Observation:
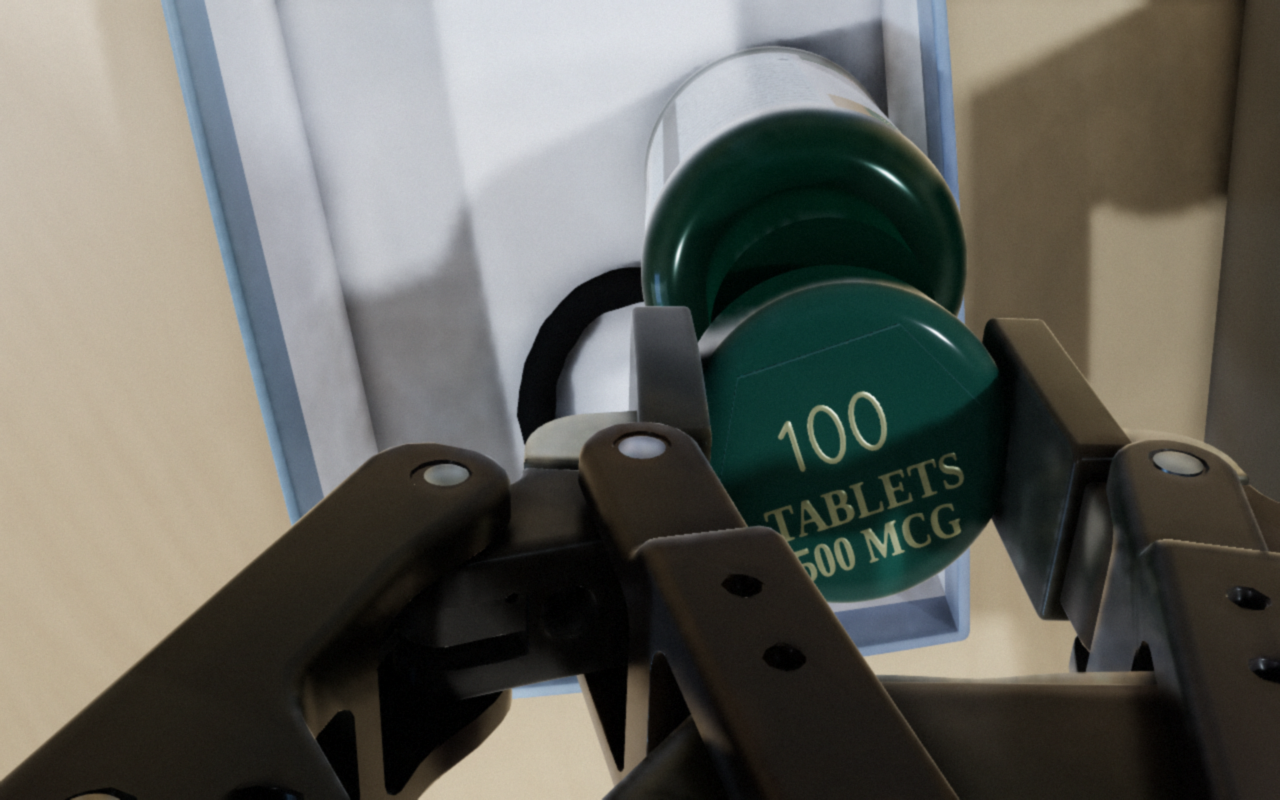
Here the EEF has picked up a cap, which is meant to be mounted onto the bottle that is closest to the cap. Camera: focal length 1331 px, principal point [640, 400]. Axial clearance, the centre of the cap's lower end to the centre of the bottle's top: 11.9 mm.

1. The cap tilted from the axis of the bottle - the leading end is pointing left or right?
Left

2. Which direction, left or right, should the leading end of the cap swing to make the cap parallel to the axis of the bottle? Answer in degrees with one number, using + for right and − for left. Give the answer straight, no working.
+4

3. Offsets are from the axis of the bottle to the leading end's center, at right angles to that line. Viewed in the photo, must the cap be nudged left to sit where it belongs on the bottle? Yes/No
No

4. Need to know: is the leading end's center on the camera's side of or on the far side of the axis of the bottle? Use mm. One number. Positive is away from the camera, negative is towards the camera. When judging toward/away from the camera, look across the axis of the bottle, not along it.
+7.2

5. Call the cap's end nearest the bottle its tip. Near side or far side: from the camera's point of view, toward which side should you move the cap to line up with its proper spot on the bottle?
Near side

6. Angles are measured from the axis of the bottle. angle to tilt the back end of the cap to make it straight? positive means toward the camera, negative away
-6°
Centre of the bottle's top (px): [823, 327]
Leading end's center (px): [827, 413]
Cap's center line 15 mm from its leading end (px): [846, 445]
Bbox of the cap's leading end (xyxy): [677, 263, 978, 554]
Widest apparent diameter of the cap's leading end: 304 px
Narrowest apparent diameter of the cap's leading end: 287 px
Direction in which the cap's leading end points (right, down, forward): [-0.01, -0.25, 0.97]
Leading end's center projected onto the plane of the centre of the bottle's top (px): [817, 381]
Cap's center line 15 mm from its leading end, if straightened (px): [842, 460]
